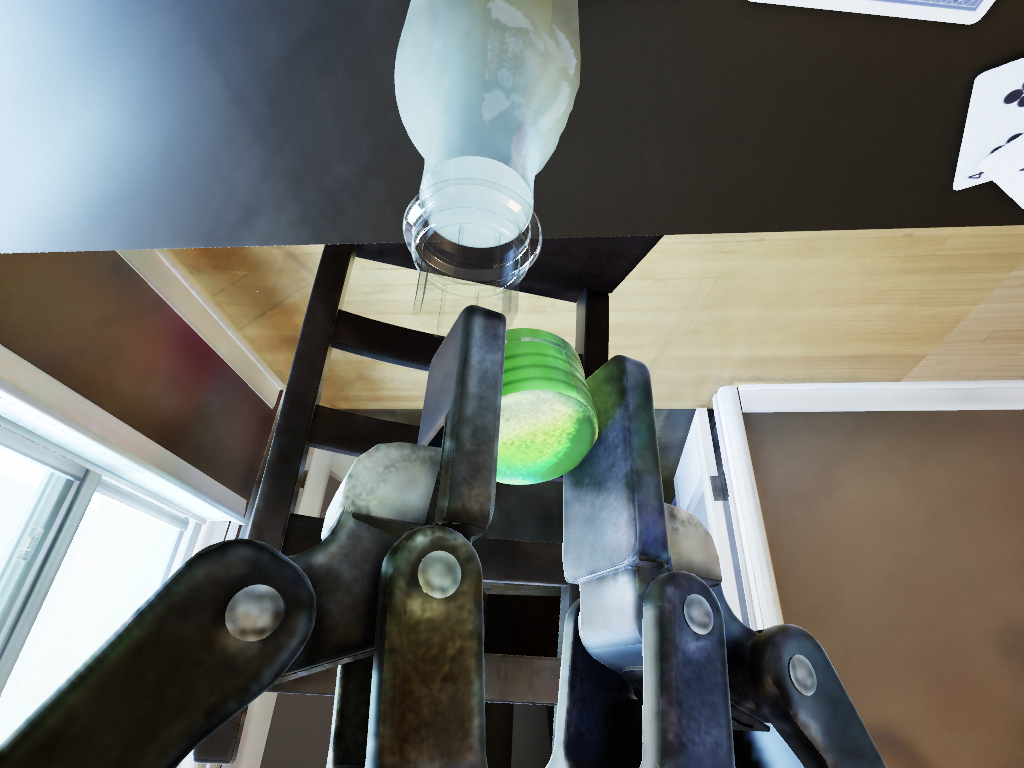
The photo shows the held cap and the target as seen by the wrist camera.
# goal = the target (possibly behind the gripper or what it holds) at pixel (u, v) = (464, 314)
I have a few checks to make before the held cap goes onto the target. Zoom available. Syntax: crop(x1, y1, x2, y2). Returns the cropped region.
crop(310, 200, 600, 490)
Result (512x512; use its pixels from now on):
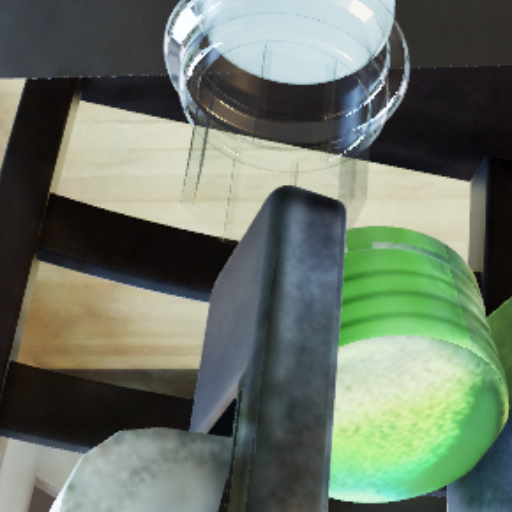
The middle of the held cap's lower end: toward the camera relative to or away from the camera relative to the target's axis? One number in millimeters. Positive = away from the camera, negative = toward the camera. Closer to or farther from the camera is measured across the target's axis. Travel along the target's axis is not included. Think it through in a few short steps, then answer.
Leading end at (367, 314), target at (272, 202)
Gap along the axis ≈ 7.8 mm
Pushed straight on, it lands at (370, 258)
Its miss has a component of 48.8 px away from the camera
Scale that way ≈ 5.2 px/mm
Offset = 48.8 / 5.2 = 9.4 mm
Answer: +9.4
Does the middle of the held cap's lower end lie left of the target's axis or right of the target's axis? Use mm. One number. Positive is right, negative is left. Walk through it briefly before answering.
Leading end at (367, 314), target at (272, 202)
Gap along the axis ≈ 7.8 mm
Pushed straight on, it lands at (370, 258)
Its miss has a component of 101.0 px right
Scale that way ≈ 8.8 px/mm
Offset = 101.0 / 8.8 = 11.5 mm
Answer: +11.5
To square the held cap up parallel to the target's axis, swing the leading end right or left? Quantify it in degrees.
Right, 7 deg
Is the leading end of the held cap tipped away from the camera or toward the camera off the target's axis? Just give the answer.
Away
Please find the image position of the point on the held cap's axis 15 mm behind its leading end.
(384, 411)
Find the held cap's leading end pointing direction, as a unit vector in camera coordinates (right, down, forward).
[-0.11, -0.67, 0.74]
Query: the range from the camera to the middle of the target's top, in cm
10.4 cm
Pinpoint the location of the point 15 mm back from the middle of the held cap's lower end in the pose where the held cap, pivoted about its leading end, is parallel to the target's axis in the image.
(362, 435)
